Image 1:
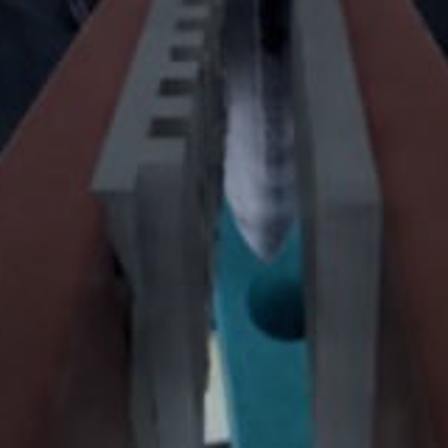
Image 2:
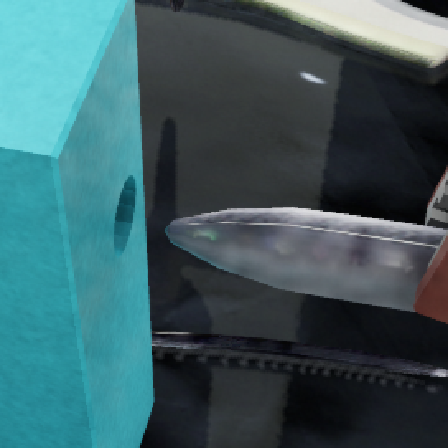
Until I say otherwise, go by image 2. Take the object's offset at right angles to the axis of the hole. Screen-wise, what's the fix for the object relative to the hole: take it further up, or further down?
Take it further up on the screen.
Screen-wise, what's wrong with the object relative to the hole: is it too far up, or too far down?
It's too far down on the screen.
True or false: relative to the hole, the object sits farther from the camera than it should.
True
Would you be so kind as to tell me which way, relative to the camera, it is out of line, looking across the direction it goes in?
Away from the camera
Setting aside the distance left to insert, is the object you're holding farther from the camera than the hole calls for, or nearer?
Farther
